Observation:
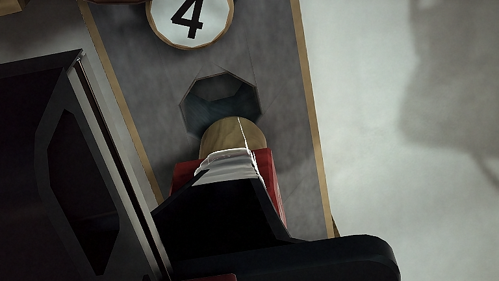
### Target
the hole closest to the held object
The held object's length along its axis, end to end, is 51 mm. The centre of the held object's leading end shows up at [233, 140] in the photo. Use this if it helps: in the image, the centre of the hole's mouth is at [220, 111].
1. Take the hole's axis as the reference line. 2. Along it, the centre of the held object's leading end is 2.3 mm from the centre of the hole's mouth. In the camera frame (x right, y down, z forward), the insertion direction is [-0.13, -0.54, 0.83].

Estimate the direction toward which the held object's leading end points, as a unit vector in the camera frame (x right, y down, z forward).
[-0.01, -0.54, 0.84]
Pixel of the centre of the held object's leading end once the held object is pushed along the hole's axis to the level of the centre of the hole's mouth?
[233, 137]
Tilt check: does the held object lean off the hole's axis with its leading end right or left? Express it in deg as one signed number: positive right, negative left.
6.8
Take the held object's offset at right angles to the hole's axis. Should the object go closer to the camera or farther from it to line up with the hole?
Closer
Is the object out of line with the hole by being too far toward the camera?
No
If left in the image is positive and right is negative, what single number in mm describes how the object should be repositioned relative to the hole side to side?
+2.8 mm
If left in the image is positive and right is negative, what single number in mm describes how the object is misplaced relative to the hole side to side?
-2.8 mm
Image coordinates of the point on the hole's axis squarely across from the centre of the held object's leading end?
[221, 114]
